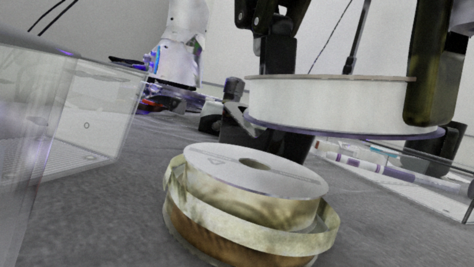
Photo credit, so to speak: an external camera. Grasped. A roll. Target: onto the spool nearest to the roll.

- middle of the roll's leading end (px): (330, 121)
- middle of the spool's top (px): (255, 163)
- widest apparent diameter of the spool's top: 149 px
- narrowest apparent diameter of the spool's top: 40 px
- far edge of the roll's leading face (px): (322, 112)
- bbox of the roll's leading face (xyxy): [243, 111, 444, 141]
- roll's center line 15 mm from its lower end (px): (334, 89)
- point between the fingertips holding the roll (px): (325, 126)
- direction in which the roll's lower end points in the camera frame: [-0.04, 0.98, 0.20]
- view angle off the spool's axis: 75°
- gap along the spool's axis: 33.7 mm
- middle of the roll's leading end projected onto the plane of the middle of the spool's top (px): (310, 187)
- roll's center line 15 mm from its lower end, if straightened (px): (339, 90)
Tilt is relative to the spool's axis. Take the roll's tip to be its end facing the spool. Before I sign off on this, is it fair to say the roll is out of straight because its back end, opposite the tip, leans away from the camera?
No
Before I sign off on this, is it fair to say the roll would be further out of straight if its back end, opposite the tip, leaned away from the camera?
No
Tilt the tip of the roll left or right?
Left
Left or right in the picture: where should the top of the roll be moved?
Right
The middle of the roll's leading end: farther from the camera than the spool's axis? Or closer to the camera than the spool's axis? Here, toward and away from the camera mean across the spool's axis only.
closer
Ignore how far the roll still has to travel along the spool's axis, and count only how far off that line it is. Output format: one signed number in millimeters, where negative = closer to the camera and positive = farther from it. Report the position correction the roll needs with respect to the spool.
12.8
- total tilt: 11°
